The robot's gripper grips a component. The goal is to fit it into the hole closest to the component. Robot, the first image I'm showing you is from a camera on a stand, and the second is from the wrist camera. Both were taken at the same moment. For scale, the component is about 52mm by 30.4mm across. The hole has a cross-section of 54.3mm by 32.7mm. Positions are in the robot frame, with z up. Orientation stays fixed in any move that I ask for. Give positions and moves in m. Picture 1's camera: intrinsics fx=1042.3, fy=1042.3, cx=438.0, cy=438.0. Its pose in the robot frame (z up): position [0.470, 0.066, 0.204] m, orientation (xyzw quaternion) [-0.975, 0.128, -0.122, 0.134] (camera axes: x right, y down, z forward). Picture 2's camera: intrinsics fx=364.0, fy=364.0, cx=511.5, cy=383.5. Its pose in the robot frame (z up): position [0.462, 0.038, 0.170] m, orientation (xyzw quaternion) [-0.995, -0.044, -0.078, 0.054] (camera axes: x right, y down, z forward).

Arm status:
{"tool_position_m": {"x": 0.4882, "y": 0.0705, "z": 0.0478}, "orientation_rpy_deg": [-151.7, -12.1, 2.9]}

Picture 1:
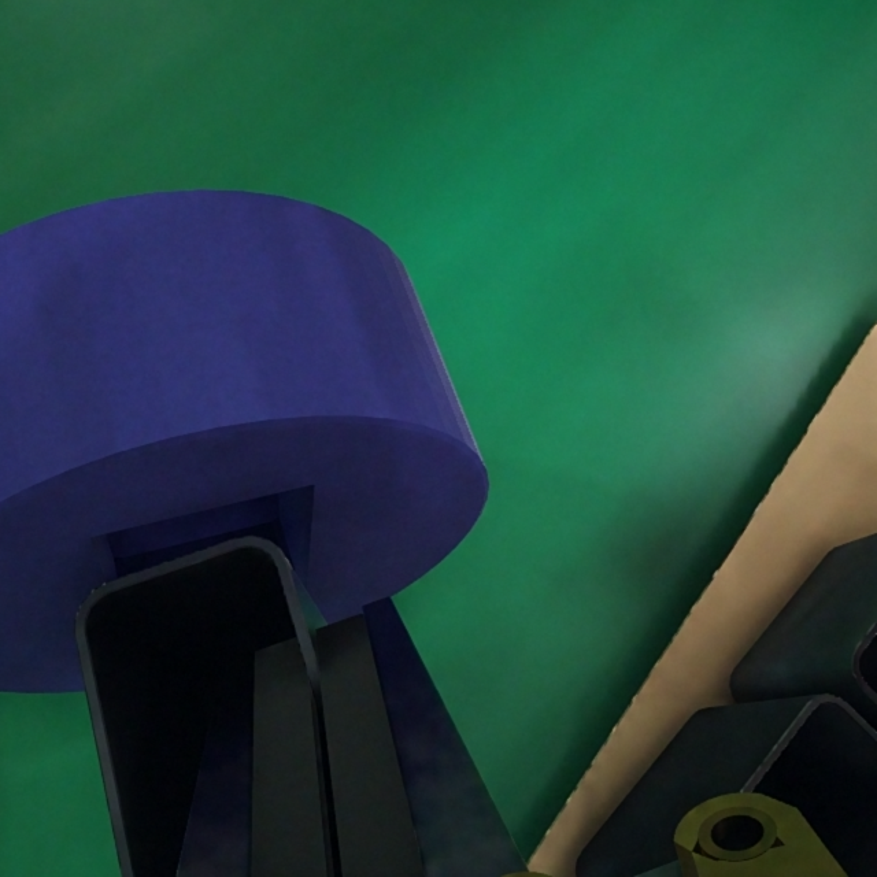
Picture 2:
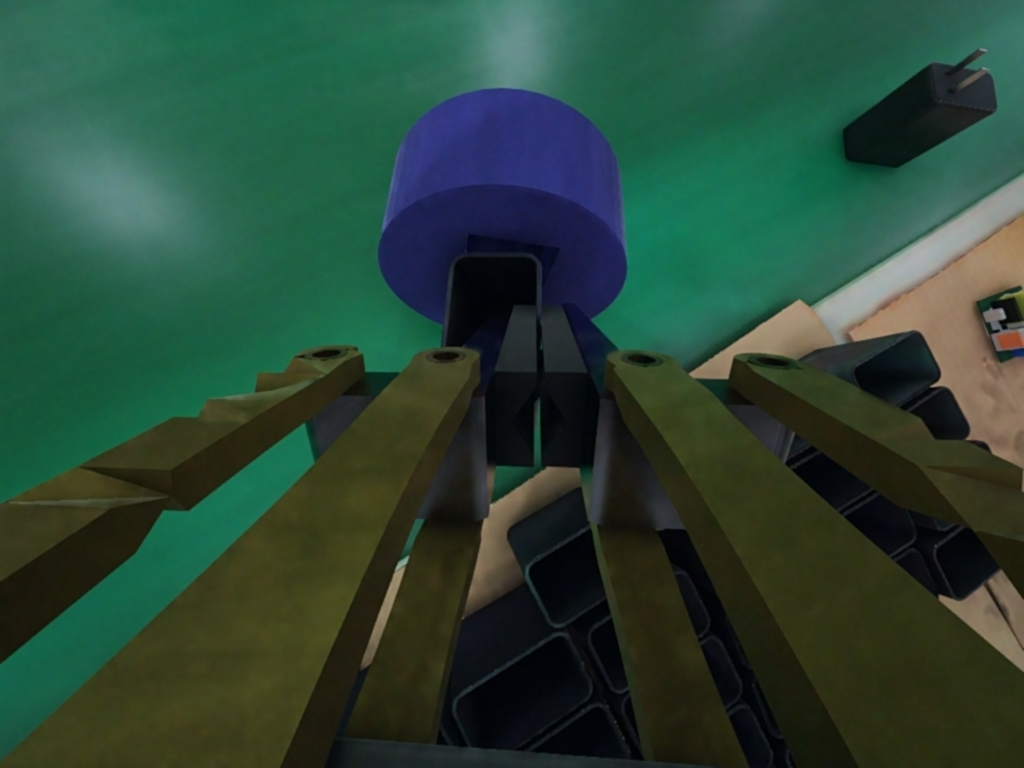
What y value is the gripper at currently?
0.0705
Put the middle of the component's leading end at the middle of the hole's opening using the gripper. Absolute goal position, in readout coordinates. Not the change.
{"x": 0.4888, "y": 0.0760, "z": 0.0434}
